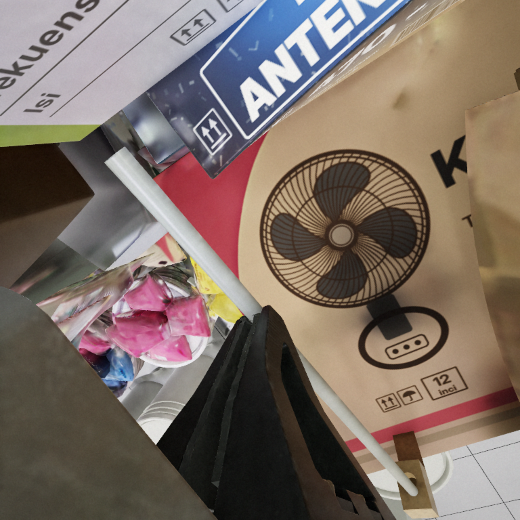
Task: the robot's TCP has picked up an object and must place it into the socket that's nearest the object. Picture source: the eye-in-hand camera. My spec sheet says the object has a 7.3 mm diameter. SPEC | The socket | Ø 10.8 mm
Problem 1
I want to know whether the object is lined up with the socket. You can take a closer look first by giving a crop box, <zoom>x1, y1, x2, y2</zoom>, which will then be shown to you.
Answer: <zoom>370, 420, 470, 520</zoom>
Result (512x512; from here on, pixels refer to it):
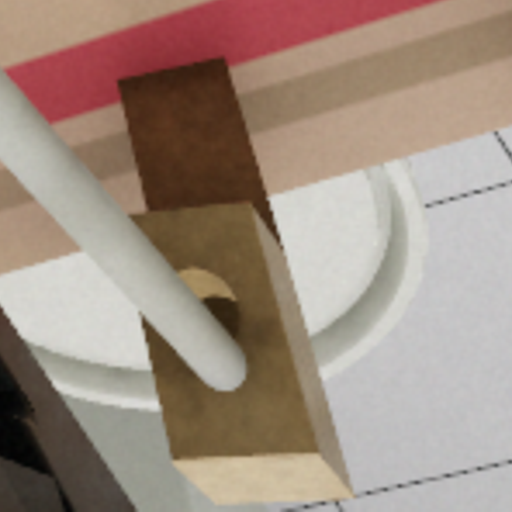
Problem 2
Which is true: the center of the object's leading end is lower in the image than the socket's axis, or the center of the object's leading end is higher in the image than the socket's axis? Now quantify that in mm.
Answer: lower, 6.9 mm
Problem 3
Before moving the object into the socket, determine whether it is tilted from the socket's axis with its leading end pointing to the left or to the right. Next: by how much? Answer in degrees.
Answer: right, 2 deg
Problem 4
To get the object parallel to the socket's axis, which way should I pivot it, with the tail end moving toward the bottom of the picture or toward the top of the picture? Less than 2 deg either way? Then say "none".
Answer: down
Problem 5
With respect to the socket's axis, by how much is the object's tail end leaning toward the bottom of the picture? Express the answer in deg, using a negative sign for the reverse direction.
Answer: -3
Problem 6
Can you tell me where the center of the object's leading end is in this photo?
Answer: [219, 361]
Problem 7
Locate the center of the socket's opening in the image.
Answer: [201, 310]
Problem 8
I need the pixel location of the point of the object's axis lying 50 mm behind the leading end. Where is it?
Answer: [113, 241]
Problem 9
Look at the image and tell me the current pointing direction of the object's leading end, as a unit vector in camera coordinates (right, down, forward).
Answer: [0.52, 0.68, 0.51]
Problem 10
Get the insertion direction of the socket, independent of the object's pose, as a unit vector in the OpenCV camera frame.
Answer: [0.49, 0.66, 0.57]
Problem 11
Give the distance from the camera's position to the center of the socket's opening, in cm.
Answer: 32.3 cm
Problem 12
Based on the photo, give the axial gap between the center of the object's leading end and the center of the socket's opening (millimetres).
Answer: 1.4 mm
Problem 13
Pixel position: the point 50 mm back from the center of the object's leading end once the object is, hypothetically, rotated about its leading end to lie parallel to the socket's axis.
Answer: [136, 264]
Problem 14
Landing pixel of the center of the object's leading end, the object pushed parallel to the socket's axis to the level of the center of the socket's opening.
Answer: [222, 363]
